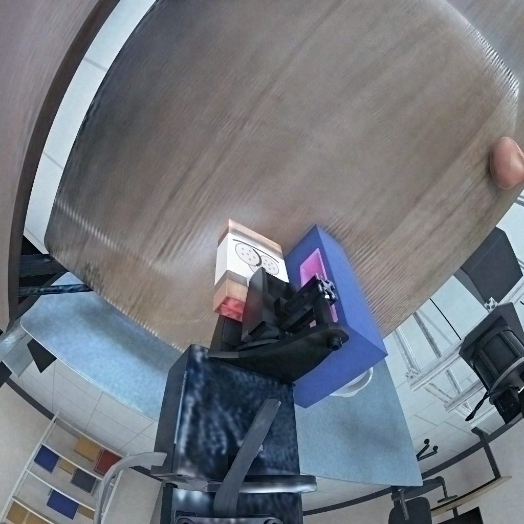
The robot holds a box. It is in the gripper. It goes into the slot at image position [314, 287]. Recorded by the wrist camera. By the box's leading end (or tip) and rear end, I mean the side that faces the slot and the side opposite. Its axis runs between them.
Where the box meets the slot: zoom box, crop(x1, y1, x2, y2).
crop(180, 200, 400, 420)
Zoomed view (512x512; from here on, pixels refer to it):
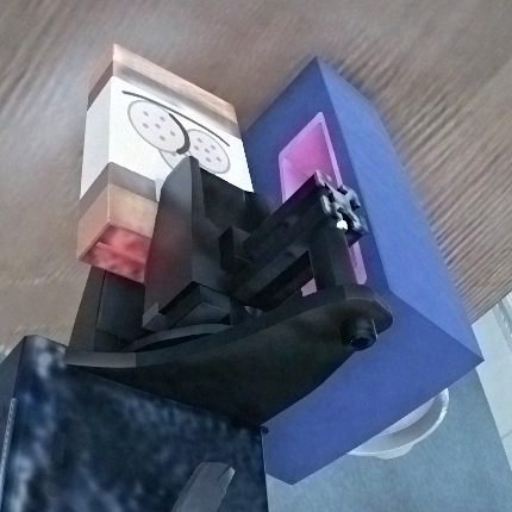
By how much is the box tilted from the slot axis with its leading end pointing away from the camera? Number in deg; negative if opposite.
13
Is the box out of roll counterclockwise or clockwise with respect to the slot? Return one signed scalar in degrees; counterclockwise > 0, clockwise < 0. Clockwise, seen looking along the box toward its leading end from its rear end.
-5
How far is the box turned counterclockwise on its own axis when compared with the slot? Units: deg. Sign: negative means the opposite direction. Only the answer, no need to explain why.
-5
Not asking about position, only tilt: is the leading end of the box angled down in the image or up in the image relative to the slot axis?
Up
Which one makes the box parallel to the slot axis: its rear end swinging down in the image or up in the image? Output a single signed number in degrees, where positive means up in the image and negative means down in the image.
10
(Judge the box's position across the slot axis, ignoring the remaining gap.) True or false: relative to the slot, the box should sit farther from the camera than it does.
False
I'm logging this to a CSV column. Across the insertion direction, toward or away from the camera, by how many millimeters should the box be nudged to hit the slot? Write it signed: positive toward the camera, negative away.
12.7
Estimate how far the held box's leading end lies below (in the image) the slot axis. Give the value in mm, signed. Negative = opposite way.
12.0
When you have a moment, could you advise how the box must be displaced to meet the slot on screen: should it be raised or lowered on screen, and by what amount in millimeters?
Raised, 12.0 mm
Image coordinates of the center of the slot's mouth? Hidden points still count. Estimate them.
[312, 202]
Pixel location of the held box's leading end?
[235, 197]
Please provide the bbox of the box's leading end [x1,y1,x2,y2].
[207, 103, 275, 316]
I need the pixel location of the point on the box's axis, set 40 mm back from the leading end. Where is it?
[118, 143]
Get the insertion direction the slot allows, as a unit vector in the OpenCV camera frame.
[0.79, 0.58, 0.22]
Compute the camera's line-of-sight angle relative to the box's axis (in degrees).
59°
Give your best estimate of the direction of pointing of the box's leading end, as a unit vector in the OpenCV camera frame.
[0.82, 0.39, 0.42]
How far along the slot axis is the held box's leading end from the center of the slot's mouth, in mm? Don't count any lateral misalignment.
15.2 mm
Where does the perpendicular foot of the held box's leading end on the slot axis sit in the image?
[272, 172]
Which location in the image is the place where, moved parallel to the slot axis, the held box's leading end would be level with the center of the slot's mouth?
[273, 224]
